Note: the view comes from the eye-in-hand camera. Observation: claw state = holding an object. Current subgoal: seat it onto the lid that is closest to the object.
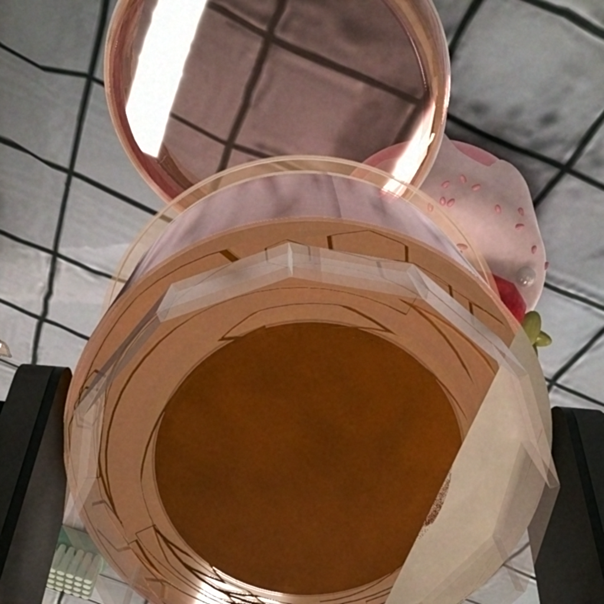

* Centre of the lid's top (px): (267, 113)
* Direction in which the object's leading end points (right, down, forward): [-0.02, -0.30, 0.95]
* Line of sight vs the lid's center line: 28 deg
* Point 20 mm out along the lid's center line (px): (244, 158)
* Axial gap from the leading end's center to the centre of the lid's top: 30 mm
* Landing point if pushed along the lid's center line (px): (324, 266)
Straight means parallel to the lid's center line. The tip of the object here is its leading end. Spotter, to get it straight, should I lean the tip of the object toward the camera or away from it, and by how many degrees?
Toward the camera, 25°
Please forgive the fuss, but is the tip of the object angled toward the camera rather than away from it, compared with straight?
No
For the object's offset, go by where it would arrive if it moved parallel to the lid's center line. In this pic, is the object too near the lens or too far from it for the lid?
Too far
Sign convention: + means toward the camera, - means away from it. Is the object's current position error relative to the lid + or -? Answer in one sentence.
The error is -.
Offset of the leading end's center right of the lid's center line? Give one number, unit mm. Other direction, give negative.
24
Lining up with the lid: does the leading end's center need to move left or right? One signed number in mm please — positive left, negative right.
24
